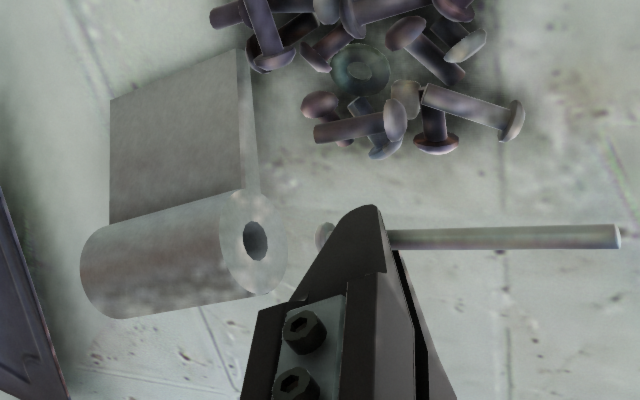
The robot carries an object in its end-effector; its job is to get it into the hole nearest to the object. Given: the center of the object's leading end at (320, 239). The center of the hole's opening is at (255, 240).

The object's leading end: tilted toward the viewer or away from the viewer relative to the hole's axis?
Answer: away

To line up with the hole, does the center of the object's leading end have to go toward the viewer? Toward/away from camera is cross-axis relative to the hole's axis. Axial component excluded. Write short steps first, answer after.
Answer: Leading end at (320, 239), hole at (255, 240)
Gap along the axis ≈ 13.8 mm
Pushed straight in, it lands at (266, 250)
Its miss has a component of 8.3 px away from the viewer
Scale that way ≈ 2.98 px/mm
Offset = 8.3 / 2.98 = 2.8 mm
So: yes

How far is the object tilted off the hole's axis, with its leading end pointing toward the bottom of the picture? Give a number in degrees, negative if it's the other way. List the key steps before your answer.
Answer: Leading end at (320, 239)
50 mm back along its center line: (558, 234)
If it were straight, that would be at (571, 185)
The difference has a component of 43.3 px toward the bottom of the picture
At about 6.36 px/mm, that's 43.3 / 6.36 = 6.8 mm
Its rear end leans asin(6.8 / 50) = 8° that way, so its leading end points toward the top of the picture
So: -8
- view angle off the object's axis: 47°
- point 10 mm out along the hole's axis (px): (294, 232)
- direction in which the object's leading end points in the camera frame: [-0.73, 0.05, 0.68]
